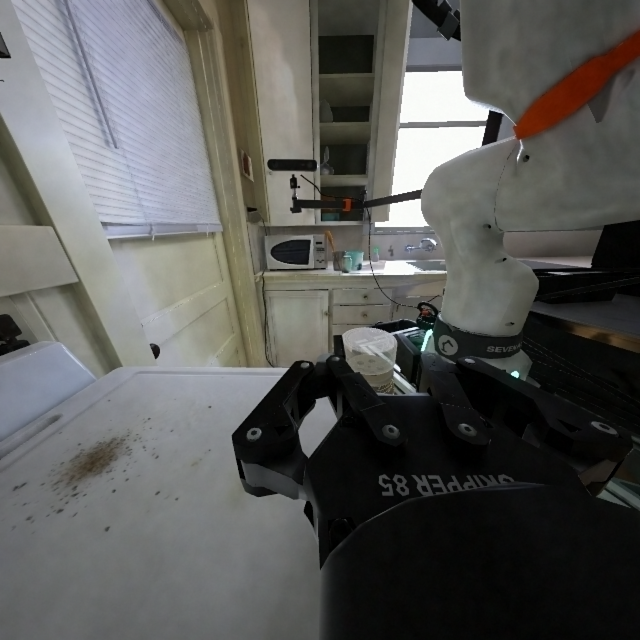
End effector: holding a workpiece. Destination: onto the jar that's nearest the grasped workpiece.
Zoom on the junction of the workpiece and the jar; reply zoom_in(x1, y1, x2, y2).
zoom_in(310, 300, 420, 410)
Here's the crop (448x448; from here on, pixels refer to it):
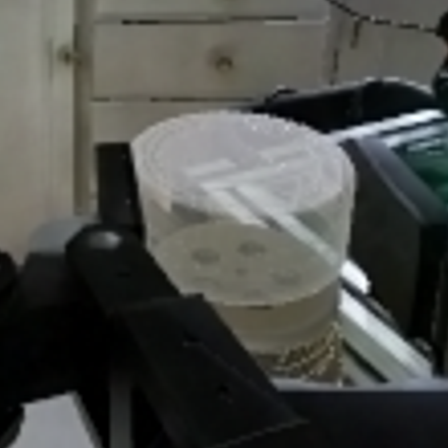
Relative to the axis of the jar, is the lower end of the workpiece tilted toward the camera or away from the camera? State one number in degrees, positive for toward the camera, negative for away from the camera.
0
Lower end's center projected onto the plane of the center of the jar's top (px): (230, 271)
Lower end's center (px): (232, 236)
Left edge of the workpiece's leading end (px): (125, 224)
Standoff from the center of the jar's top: 9 mm
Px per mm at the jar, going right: 5.0
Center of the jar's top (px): (241, 272)
